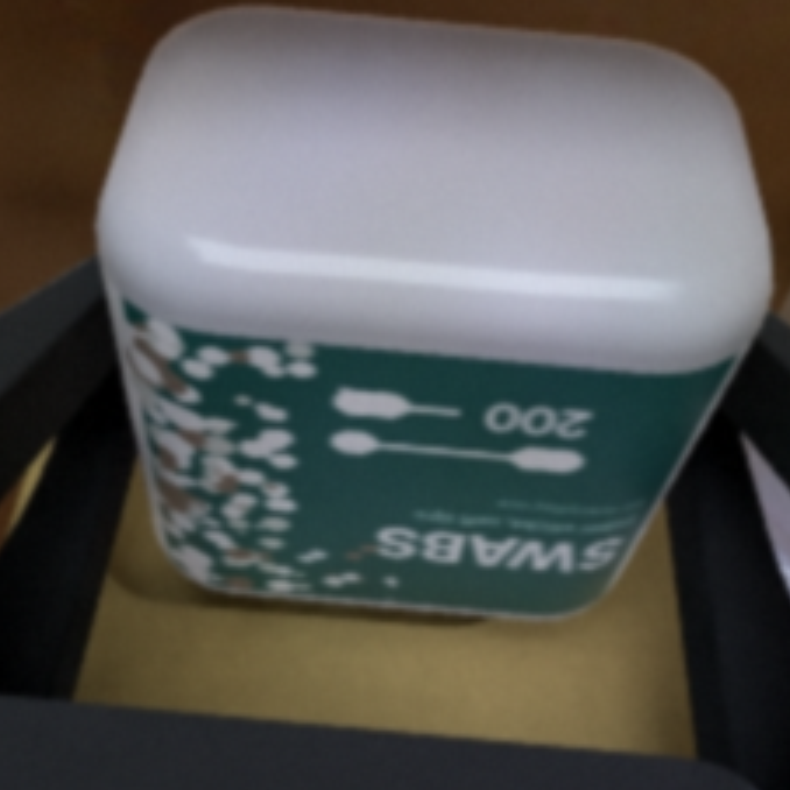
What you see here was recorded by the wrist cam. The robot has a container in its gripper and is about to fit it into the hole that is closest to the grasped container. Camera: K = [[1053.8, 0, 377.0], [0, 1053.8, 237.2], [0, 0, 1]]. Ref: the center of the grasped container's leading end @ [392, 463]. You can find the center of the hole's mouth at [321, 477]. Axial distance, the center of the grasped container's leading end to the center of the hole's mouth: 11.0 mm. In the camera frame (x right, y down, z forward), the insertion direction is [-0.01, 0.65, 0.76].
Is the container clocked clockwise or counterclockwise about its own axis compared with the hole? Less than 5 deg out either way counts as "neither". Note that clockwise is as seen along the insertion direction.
neither
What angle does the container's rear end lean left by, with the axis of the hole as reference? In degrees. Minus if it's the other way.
-3
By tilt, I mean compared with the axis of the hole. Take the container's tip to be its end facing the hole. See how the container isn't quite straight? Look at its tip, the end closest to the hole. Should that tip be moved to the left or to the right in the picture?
Right
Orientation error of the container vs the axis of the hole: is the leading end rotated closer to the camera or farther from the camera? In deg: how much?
1 deg closer
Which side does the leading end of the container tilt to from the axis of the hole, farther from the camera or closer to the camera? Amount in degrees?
1 deg closer
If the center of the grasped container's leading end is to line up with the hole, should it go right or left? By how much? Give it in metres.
0.010 m left
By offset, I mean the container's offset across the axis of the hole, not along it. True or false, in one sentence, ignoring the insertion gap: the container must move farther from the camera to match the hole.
True, it must move farther from the camera.
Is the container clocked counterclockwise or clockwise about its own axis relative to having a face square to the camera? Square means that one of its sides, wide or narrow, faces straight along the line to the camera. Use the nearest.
Counterclockwise
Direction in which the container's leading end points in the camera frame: [-0.07, 0.66, 0.75]
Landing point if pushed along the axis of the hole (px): [391, 500]
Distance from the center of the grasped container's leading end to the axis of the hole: 0.011 m
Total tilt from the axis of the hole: 4 deg
